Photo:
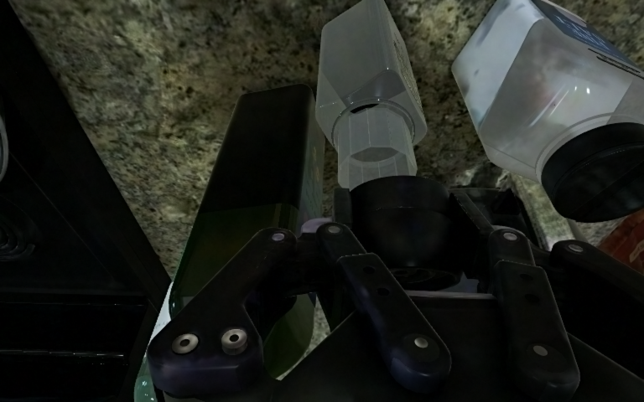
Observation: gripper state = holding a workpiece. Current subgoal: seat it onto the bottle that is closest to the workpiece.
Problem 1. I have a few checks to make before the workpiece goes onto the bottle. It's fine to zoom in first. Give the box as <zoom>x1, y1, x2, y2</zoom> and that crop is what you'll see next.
<zoom>290, 90, 510, 310</zoom>
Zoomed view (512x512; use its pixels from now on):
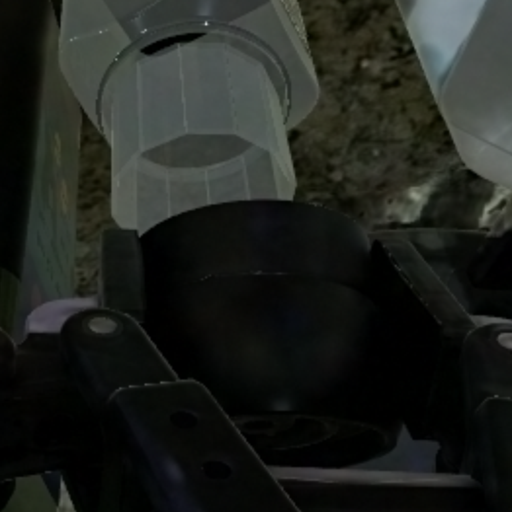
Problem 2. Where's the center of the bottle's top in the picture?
(201,199)
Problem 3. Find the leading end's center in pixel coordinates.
(246,256)
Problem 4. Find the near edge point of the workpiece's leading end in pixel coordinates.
(240,199)
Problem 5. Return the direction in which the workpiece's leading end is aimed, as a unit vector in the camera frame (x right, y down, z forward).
[0.02, -0.90, 0.44]
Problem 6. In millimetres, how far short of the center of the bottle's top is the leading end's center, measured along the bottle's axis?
22.2 mm
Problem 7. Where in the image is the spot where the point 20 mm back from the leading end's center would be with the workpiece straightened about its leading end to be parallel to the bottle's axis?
(257,335)
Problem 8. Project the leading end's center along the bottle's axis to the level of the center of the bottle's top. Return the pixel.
(236,182)
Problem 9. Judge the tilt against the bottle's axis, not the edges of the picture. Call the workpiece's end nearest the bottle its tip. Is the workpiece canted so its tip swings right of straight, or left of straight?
Right
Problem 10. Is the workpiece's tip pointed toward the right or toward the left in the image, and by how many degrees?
Toward the right, 2.7°
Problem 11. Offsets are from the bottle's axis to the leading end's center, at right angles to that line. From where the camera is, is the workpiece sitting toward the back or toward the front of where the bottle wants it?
front
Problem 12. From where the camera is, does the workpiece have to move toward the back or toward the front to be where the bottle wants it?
back
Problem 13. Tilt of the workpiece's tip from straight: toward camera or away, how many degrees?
Toward, 16.5°
